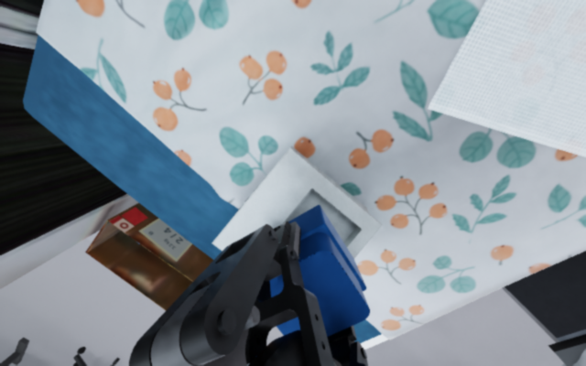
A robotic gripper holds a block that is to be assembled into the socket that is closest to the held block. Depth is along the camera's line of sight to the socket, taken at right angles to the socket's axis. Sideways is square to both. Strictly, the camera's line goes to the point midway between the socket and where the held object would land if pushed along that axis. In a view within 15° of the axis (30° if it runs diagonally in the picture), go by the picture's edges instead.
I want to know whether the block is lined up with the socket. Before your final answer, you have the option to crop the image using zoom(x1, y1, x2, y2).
zoom(180, 120, 380, 320)
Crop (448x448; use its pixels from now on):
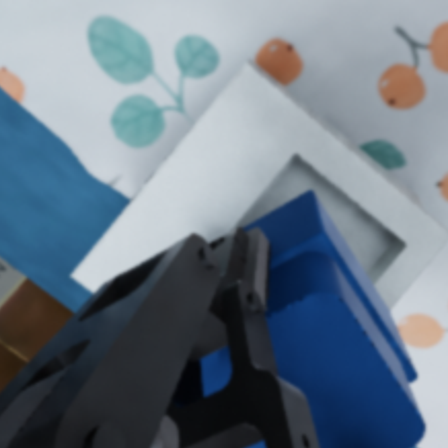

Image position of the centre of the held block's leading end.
(283, 286)

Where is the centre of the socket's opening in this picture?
(304, 256)

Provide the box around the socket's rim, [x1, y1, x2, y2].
[198, 152, 407, 357]

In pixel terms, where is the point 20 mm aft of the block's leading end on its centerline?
(286, 318)

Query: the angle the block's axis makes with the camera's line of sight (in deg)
33

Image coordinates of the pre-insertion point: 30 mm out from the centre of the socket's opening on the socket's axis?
(320, 284)

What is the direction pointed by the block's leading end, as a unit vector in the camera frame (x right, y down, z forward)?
[0.03, -0.26, 0.97]

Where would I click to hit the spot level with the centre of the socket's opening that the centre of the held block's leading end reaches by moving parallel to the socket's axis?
(280, 278)

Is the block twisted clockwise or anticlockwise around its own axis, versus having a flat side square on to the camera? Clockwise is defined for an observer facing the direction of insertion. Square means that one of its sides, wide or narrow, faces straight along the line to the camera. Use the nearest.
Anticlockwise

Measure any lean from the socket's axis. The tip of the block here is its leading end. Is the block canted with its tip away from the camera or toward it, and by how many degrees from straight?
Tip toward the camera, 8°

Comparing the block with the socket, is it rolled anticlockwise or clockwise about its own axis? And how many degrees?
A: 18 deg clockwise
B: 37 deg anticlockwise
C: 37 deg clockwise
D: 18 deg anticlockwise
A

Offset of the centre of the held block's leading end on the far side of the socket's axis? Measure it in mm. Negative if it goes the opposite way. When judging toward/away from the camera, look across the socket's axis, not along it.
4.4

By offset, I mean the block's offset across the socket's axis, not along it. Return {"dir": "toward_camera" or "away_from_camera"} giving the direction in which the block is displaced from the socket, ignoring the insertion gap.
{"dir": "away_from_camera"}

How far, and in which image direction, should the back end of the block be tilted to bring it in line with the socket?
9° to the right
